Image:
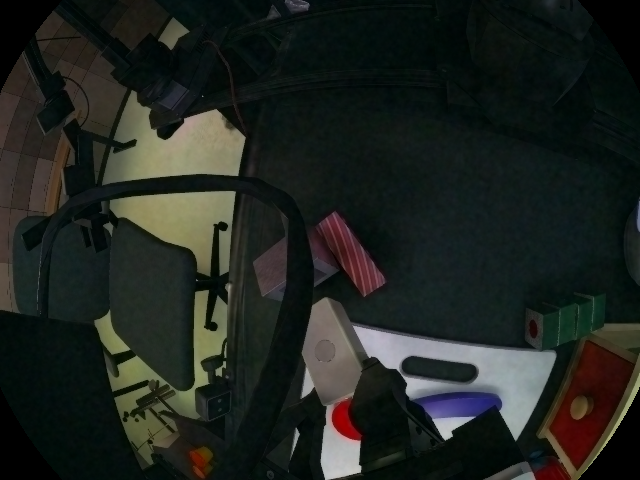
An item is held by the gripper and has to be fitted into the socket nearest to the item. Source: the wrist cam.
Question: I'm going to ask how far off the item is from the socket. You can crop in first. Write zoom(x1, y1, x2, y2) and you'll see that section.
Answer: zoom(200, 210, 420, 430)
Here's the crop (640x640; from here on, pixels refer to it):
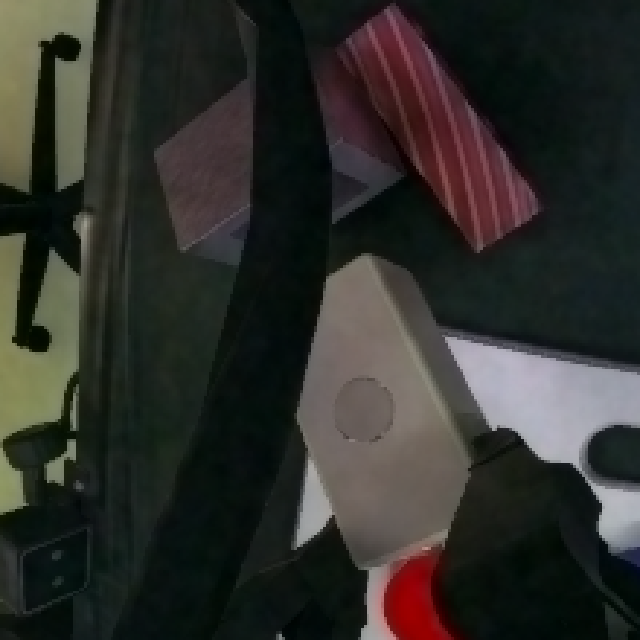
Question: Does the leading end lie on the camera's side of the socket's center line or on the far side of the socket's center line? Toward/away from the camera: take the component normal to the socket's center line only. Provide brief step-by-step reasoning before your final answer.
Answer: Leading end at (335, 291), socket at (299, 211)
Gap along the axis ≈ 28.5 mm
Pushed straight in, it lands at (299, 203)
Its miss has a component of 6.9 px towards the camera
Scale that way ≈ 1.59 px/mm
Offset = 6.9 / 1.59 = 4.3 mm
So: camera's side
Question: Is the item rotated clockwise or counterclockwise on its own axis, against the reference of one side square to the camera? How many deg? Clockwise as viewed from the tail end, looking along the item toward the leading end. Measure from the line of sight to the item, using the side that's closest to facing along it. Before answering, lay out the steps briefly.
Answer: Across its leading end, its midline runs from (284, 323) to (388, 257)
Square to the camera, that would run from (272, 315) to (396, 266)
So it's rolled about 25° counterclockwise
So: counterclockwise, 25°
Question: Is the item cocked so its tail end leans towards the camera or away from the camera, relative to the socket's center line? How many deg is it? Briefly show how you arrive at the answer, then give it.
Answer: If it were straight, the item would be seen about 70° from end-on
It's seen about 67° from end-on
Its tail end leans 70 - 67 = 3° towards the camera, so its leading end points away from the camera
So: towards, 3°
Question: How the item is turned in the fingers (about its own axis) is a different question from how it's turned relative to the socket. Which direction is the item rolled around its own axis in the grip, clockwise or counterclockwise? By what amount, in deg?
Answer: clockwise, 1°
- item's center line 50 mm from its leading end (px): (407, 464)
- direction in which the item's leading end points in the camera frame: [-0.35, -0.70, 0.62]
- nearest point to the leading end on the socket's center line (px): (334, 297)
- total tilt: 4°
